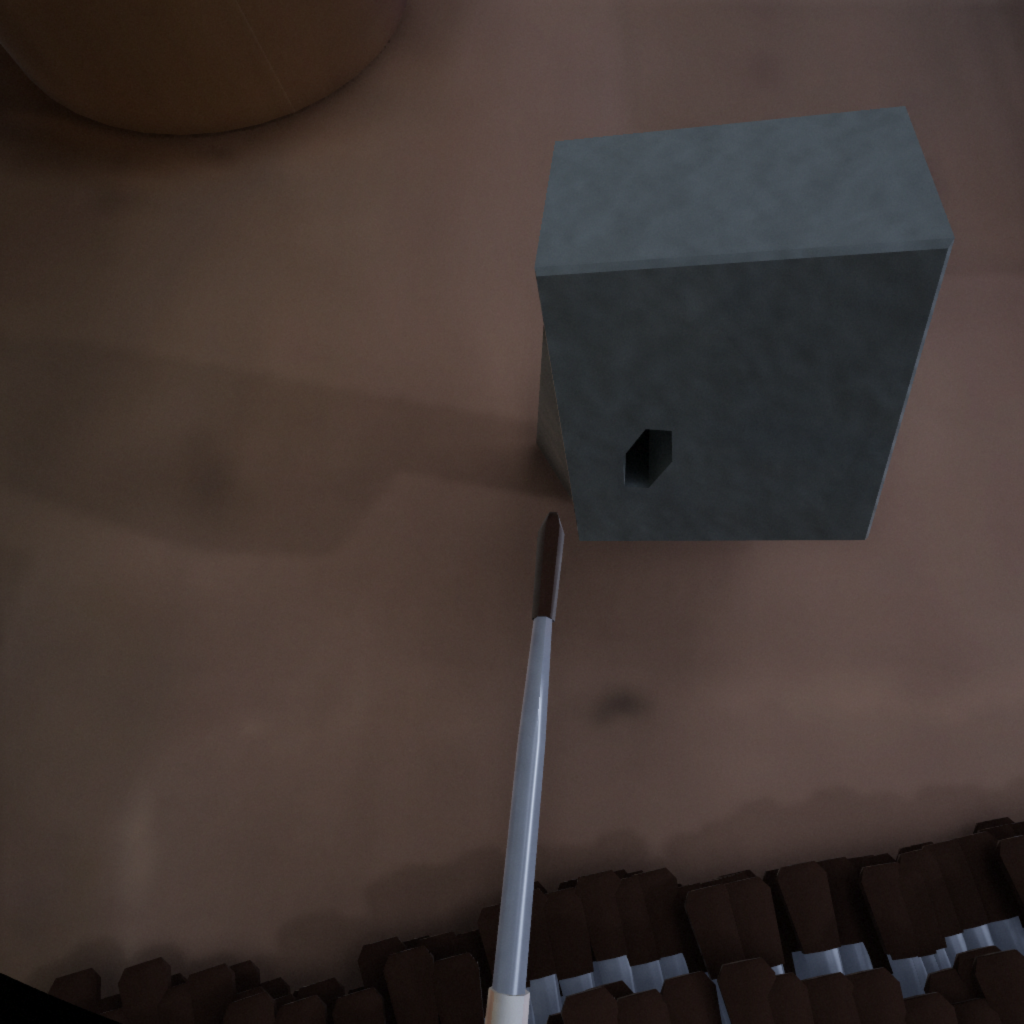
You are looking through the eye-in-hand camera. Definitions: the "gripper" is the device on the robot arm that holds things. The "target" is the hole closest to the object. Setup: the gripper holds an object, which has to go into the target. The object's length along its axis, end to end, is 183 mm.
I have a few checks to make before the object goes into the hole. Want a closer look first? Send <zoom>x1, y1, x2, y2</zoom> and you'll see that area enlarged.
<zoom>170, 370, 760, 960</zoom>
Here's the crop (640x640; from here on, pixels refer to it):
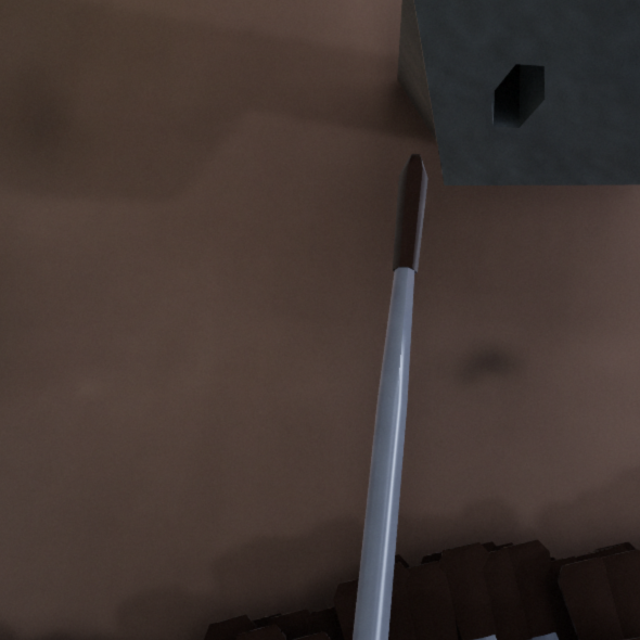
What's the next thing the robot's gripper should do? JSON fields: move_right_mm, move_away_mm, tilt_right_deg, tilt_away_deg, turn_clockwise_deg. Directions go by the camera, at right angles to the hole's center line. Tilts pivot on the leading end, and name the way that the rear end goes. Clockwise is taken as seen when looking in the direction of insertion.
{"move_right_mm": 9.1, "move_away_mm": 0.8, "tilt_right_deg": 1, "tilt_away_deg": -21, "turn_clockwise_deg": 0}
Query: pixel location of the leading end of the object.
(415, 161)
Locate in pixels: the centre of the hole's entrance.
(517, 97)
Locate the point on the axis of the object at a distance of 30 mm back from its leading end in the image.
(382, 518)
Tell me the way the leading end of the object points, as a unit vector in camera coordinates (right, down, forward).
[0.10, -0.95, 0.28]
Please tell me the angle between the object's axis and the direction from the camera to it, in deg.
74°
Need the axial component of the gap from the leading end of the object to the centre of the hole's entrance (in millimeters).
9.0 mm
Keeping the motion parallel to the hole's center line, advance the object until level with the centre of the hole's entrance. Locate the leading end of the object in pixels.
(422, 86)
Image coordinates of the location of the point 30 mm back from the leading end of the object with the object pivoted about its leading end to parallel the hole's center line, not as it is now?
(378, 503)
